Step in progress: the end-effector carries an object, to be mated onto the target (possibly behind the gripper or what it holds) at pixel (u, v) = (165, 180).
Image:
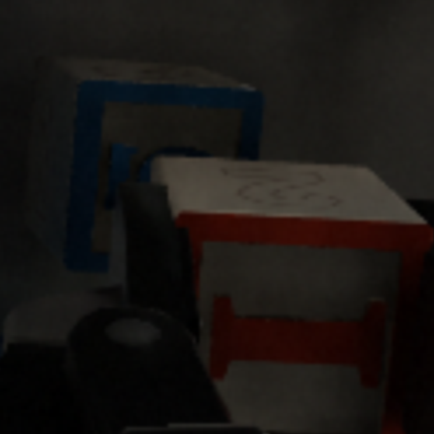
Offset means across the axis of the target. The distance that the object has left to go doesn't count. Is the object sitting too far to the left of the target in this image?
No
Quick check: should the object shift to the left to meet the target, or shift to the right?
It should shift to the left.
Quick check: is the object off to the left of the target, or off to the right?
It's off to the right.
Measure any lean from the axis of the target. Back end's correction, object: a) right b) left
a
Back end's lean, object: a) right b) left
b
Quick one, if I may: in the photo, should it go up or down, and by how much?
Up, 7 mm
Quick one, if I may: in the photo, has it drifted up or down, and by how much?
Down, 7 mm
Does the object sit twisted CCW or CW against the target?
It sits twisted 2° CCW.
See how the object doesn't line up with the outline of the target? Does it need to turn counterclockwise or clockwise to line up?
clockwise
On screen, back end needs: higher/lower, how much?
Higher, 2°
